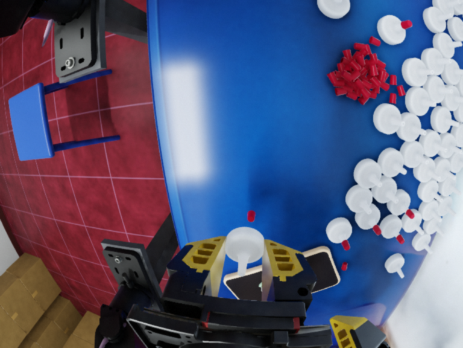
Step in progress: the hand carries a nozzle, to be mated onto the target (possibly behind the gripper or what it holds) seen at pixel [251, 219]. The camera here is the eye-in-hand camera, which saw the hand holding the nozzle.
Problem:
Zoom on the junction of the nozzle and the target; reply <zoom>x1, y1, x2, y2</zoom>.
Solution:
<zoom>180, 180, 280, 280</zoom>
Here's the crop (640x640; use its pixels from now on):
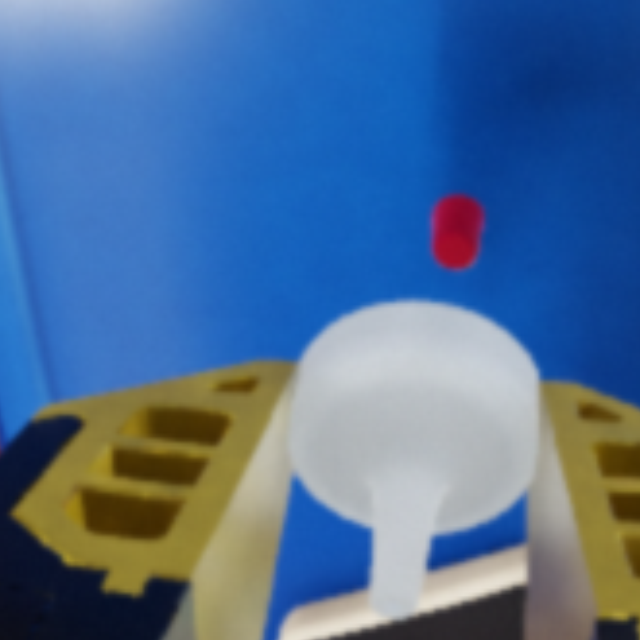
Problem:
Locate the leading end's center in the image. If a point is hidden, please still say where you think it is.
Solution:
x=418, y=395
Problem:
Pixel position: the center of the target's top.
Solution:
x=455, y=253
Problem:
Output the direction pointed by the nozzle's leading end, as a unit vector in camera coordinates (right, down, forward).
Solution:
[0.12, -0.42, 0.90]
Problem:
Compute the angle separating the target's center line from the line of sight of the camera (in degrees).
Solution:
33.2°
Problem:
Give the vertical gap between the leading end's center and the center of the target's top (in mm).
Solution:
35.1 mm
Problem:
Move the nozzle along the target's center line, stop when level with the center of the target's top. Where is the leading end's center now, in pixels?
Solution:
x=434, y=250
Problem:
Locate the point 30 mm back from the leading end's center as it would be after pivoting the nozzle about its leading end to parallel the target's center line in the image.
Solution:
x=399, y=557
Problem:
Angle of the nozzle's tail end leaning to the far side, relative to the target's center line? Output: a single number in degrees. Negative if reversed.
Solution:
3.7
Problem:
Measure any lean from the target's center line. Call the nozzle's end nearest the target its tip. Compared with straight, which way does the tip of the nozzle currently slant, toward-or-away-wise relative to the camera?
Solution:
Toward the camera
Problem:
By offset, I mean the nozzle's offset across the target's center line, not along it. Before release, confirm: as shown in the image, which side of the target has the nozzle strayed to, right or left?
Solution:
Left
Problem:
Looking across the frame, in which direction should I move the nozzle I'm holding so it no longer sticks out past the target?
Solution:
To the right.
